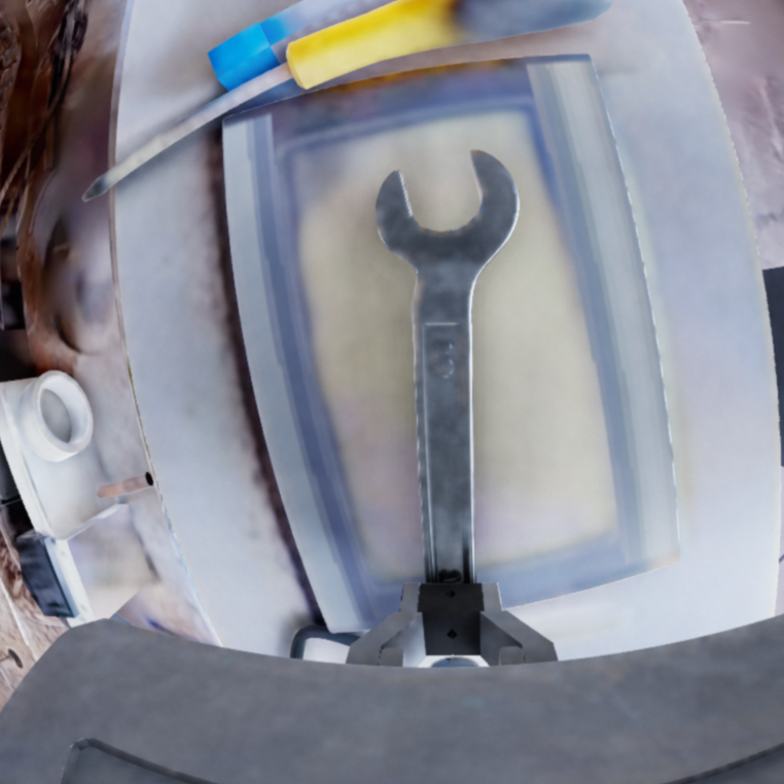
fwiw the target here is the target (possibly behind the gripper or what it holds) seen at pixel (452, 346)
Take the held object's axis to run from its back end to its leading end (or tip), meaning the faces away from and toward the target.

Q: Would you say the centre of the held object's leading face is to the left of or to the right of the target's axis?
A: Left
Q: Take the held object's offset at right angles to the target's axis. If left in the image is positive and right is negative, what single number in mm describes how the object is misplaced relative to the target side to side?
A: +1.4 mm
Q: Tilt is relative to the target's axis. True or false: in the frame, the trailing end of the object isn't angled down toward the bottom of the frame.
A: False
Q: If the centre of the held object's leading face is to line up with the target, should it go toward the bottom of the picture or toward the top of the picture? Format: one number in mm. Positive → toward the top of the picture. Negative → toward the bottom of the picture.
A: +35.0
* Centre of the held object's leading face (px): (450, 467)
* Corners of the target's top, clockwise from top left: (219, 116), (592, 51), (682, 562), (330, 638)
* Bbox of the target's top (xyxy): [219, 51, 682, 638]
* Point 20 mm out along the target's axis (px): (453, 348)
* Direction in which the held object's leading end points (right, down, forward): [-0.08, -0.13, 0.99]
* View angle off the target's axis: 2°
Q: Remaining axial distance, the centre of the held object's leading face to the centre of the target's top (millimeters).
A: Unclear when looking along the axis: roughly 10 to 26 mm. A look from the side would help.
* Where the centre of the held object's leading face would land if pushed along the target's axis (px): (449, 453)
